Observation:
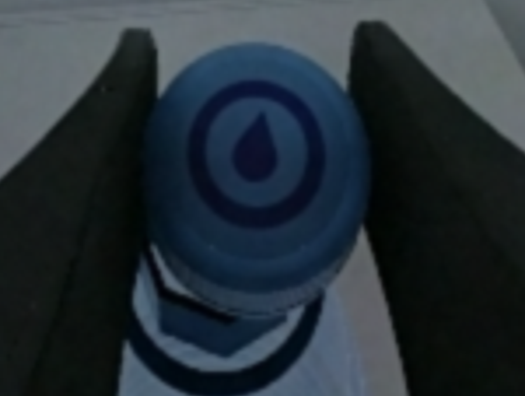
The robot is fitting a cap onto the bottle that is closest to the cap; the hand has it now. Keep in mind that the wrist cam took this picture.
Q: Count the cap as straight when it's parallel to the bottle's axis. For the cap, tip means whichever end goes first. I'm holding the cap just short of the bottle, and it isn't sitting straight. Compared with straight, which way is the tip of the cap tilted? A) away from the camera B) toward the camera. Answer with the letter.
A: A
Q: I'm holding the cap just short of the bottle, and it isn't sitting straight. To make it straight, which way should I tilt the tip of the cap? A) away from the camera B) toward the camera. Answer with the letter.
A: B
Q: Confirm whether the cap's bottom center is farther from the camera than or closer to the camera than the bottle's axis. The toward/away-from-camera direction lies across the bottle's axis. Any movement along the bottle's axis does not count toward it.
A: farther
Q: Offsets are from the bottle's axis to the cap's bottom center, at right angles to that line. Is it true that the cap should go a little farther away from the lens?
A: No
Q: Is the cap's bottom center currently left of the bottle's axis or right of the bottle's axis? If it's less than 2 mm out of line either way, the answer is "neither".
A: right
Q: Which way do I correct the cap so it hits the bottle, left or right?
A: left
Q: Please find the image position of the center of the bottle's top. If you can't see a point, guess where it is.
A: [220, 221]
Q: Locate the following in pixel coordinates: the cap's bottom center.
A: [253, 182]
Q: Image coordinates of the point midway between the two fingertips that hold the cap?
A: [250, 91]
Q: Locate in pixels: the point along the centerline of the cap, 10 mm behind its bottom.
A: [255, 158]
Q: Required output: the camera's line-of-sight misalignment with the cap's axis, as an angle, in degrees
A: 16.8
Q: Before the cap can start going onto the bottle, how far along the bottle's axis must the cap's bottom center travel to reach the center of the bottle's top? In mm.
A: 6 mm
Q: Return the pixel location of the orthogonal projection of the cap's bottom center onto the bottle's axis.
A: [221, 196]
